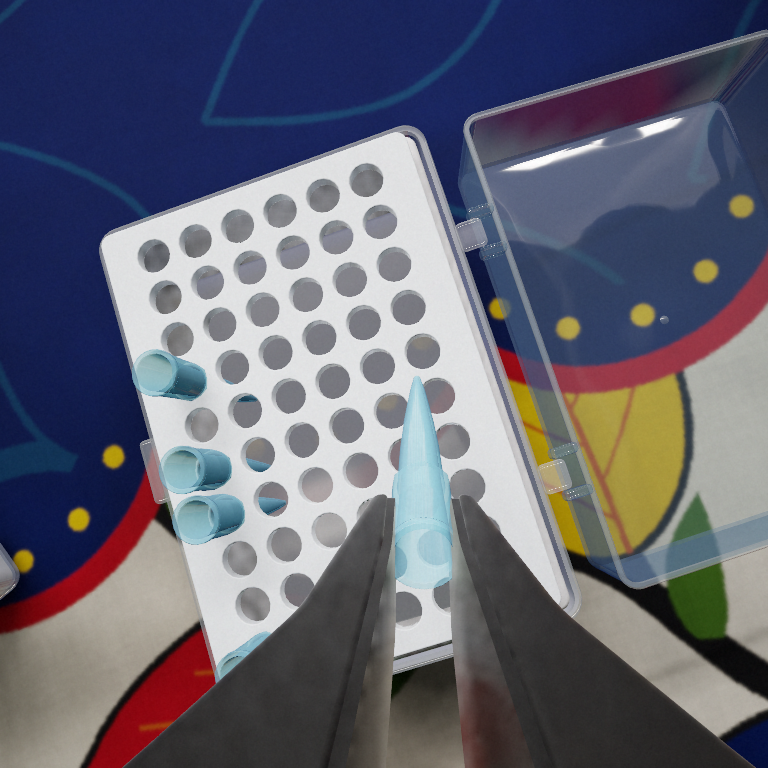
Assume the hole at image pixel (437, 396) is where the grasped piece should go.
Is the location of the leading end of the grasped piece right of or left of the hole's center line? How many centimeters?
0.39 cm left
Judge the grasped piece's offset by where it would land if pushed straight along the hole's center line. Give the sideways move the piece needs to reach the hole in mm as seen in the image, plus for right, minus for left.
+3.9 mm
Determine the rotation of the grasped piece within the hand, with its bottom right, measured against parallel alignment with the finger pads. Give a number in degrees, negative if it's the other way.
0
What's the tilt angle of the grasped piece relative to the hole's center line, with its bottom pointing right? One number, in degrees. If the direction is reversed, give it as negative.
-5
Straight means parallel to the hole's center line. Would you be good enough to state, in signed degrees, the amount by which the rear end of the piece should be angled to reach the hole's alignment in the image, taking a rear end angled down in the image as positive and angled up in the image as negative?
-25°
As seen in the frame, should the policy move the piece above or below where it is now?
Below
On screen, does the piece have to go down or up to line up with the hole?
Down
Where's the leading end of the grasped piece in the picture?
(417, 378)
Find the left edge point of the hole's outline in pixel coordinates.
(419, 396)
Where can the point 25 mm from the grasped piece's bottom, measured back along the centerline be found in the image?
(418, 421)
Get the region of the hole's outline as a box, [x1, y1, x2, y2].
[419, 378, 454, 413]
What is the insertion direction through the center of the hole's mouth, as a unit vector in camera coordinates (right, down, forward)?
[0.12, 0.10, 0.99]
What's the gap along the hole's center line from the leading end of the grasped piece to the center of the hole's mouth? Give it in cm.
Hard to tell when looking along the axis: about 0.10 to 1.90 cm. A side view would help.
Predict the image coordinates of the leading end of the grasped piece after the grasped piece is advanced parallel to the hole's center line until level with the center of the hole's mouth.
(419, 382)
